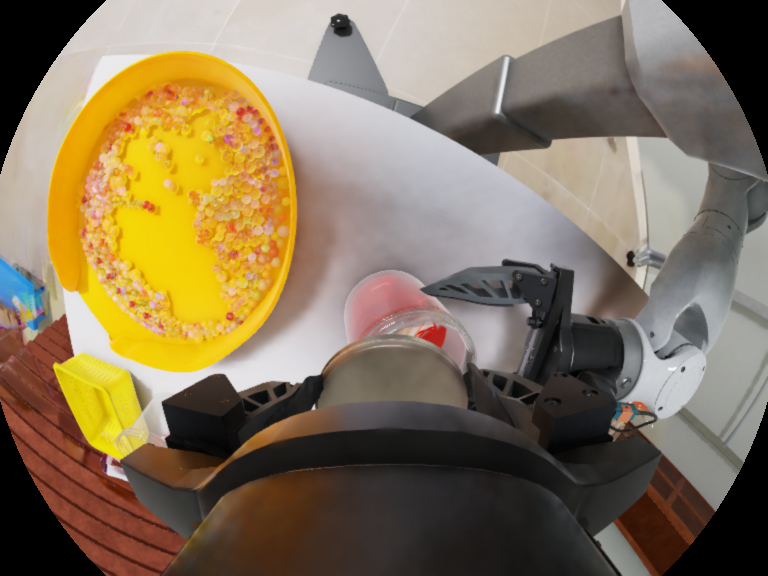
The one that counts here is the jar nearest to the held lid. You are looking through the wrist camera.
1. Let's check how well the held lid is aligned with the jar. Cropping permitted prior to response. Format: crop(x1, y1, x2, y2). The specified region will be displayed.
crop(170, 206, 540, 576)
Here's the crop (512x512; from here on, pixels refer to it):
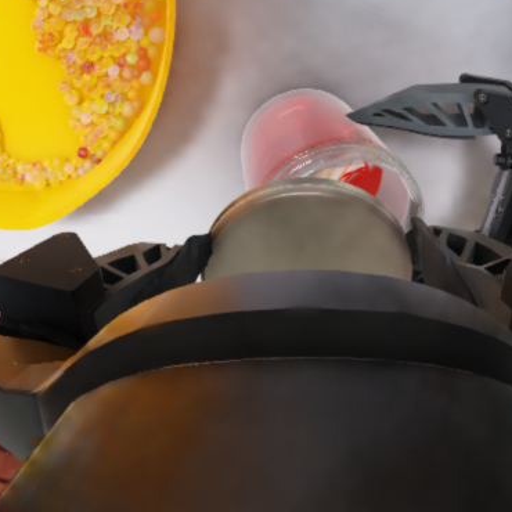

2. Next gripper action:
Tilt the held lid's back end 9° to the right and 13° further from the camera, pivoting on its leading end. Move the held lid 21.6 mm to the right and 7.7 mm further from the camera. Then guide it straight on.

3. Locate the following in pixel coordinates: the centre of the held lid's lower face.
(306, 271)

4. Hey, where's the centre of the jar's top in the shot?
(345, 236)

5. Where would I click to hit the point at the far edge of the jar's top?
(363, 288)

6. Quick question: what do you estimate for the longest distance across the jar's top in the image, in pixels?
177 px

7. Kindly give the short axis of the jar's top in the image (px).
127 px

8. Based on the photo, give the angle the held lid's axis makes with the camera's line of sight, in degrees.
36°

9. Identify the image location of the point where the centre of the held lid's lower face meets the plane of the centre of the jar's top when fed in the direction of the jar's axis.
(296, 242)
